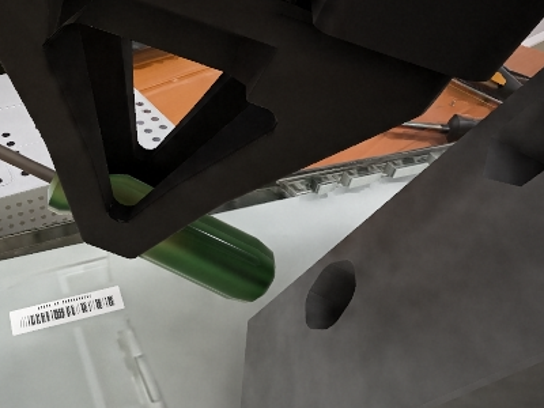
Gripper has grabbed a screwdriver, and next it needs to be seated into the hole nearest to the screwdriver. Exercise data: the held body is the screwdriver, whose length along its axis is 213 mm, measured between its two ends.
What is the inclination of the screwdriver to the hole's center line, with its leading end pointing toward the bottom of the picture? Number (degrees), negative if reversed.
-1

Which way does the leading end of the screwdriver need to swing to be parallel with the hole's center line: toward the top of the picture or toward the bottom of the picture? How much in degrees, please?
down, 1°

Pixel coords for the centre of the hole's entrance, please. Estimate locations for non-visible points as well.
(328, 294)

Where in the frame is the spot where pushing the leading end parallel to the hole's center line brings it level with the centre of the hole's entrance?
(329, 312)

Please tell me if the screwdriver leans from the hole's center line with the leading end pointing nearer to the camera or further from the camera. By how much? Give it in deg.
nearer, 1°

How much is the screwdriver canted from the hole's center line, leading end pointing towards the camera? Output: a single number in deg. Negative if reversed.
1

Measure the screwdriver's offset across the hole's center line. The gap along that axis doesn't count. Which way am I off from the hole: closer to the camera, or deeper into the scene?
Closer to the camera.

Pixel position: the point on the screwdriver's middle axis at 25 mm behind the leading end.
(183, 240)

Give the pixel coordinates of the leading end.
(267, 281)

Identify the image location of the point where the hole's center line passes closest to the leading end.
(268, 264)
